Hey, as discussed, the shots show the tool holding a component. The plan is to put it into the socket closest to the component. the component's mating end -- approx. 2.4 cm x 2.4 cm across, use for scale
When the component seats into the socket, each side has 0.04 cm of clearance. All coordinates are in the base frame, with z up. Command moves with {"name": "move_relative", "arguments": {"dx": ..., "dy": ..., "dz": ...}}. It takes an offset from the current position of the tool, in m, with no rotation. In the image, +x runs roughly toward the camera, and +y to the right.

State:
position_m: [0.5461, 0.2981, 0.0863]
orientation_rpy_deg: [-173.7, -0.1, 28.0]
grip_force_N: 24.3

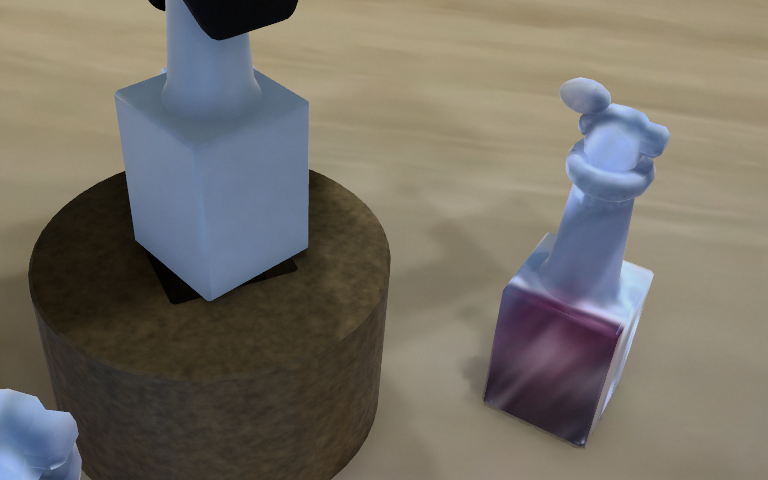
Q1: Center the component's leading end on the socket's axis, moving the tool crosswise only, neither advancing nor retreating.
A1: {"name": "move_relative", "arguments": {"dx": 0.0005, "dy": -0.0015, "dz": 0.0000}}
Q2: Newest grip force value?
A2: 24.3 N
